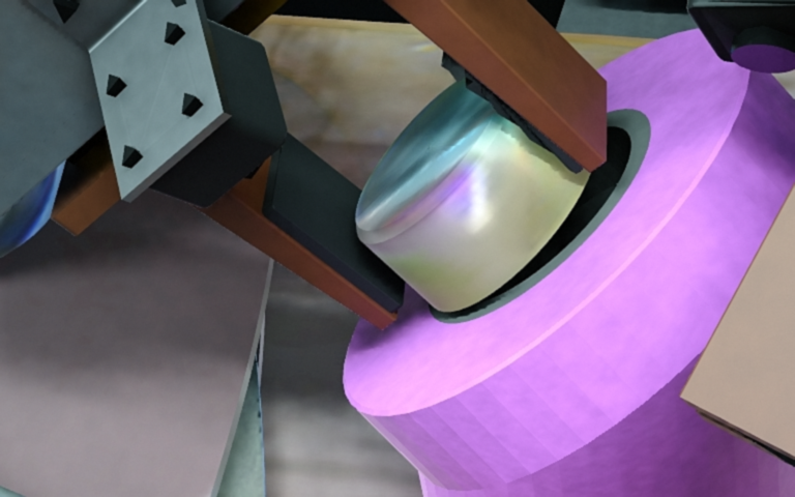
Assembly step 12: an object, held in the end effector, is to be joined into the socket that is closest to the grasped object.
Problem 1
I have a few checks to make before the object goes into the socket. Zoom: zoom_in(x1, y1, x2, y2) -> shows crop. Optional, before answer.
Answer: zoom_in(370, 50, 770, 450)
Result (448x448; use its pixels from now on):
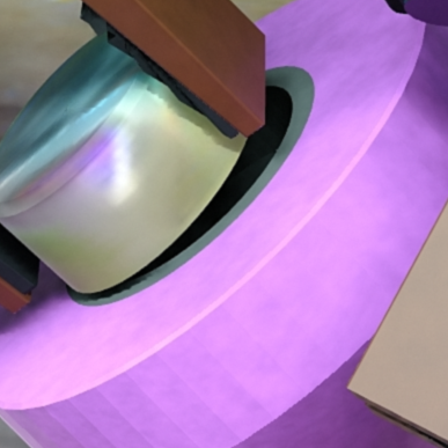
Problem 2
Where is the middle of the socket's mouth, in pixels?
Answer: (187, 184)
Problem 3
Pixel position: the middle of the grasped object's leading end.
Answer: (158, 189)
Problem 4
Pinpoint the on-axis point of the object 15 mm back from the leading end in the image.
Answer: (99, 136)
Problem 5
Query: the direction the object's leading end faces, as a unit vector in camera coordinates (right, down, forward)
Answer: [0.71, 0.63, 0.31]
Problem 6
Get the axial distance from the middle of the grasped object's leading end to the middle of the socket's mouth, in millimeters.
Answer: 3.5 mm
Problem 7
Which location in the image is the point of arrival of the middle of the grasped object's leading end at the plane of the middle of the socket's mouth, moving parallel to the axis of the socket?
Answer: (171, 203)
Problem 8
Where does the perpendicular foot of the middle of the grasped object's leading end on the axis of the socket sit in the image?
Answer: (175, 170)
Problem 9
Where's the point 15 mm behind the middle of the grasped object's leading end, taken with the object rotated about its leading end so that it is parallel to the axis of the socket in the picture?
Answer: (103, 131)
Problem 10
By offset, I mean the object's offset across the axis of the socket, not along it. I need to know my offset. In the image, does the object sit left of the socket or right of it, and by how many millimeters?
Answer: Left of it, 4.5 mm
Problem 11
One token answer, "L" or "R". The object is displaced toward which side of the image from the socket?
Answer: L
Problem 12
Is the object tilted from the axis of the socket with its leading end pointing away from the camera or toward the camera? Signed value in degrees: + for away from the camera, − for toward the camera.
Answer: +1
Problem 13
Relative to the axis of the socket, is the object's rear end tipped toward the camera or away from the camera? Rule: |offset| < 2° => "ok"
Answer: ok
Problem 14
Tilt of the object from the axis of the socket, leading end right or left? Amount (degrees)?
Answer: Right, 4°
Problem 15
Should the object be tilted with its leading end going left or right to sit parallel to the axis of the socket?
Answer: Left
